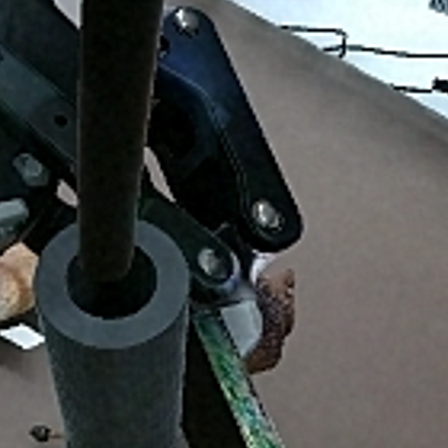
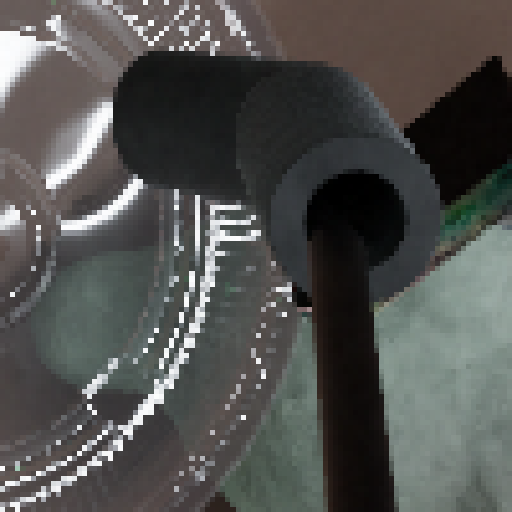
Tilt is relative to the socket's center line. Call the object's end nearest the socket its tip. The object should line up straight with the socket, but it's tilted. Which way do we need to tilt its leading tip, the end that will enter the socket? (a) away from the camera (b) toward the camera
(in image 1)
b
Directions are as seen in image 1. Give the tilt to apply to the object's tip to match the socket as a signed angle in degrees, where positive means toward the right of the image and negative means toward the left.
+2.8°
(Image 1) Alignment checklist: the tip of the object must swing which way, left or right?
right
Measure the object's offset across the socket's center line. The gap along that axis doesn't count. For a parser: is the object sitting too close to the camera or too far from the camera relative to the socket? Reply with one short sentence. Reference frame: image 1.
It is too close to the camera.
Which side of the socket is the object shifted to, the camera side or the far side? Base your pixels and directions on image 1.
The camera side, 3 mm.
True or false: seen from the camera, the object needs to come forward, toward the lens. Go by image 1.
False
